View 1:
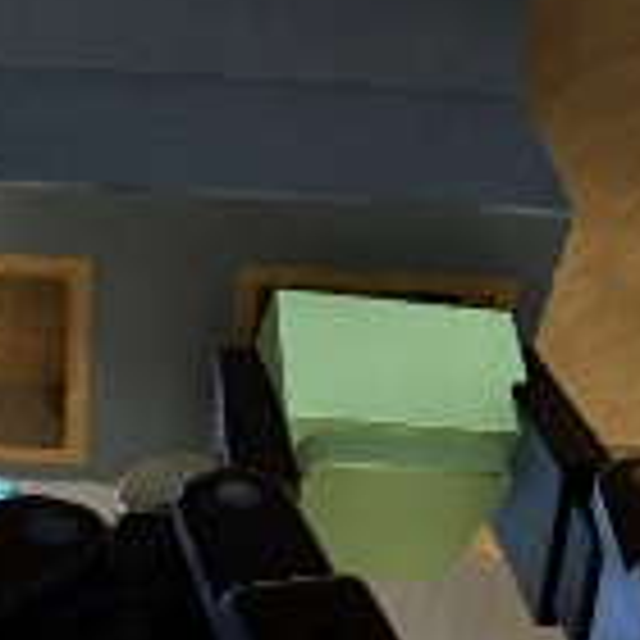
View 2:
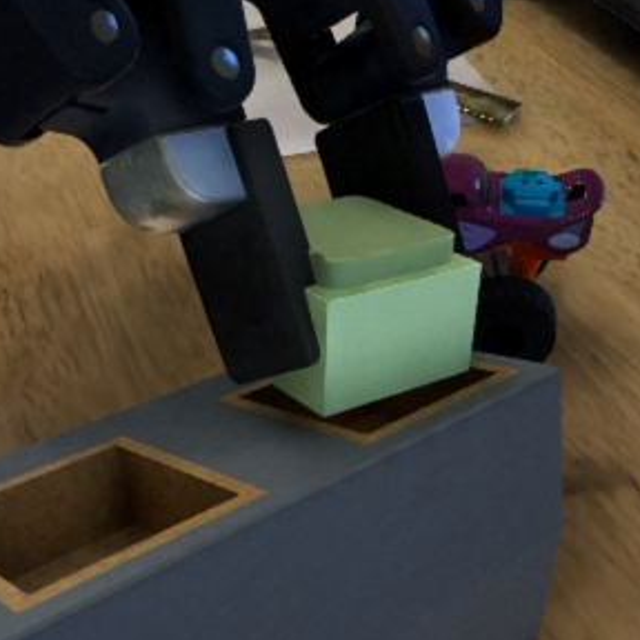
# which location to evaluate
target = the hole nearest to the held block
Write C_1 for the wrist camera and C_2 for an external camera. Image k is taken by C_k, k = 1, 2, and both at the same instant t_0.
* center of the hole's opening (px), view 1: (361, 380)
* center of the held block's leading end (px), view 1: (362, 375)
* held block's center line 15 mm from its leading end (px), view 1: (375, 468)
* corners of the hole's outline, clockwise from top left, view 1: (258, 283), (497, 295), (449, 463), (234, 457)
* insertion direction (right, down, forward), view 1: [0.03, -0.63, 0.77]
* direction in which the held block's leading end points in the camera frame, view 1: [0.01, -0.77, 0.64]
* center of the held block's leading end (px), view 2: (341, 359)
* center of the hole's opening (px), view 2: (367, 384)
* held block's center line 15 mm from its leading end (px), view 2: (345, 276)
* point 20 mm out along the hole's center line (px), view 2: (355, 271)
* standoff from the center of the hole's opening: 4.3 mm
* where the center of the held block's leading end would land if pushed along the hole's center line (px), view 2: (343, 382)
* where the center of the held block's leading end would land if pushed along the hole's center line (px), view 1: (358, 354)
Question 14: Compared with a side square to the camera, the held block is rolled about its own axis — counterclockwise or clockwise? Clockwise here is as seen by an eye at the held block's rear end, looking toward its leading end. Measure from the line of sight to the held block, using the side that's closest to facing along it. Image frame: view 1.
clockwise
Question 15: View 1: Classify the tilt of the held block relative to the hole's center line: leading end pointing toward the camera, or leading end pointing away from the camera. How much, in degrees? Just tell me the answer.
11° toward
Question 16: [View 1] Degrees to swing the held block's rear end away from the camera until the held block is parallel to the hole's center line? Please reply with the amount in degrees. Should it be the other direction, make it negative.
-11
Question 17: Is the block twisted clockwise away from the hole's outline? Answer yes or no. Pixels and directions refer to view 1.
Yes
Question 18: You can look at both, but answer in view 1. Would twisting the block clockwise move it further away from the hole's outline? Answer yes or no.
Yes
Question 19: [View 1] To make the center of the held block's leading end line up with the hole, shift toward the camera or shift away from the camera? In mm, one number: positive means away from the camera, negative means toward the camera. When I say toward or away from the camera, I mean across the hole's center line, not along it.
4.8
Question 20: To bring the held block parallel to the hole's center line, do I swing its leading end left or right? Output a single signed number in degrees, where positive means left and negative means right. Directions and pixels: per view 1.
2
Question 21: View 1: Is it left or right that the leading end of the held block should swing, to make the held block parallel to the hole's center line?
left
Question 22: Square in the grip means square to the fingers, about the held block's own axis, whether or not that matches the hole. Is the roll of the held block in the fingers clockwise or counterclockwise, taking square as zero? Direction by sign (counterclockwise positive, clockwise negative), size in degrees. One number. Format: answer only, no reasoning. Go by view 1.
-9
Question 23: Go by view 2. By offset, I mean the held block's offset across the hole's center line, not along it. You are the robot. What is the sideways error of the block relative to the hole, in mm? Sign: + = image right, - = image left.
-4.0 mm
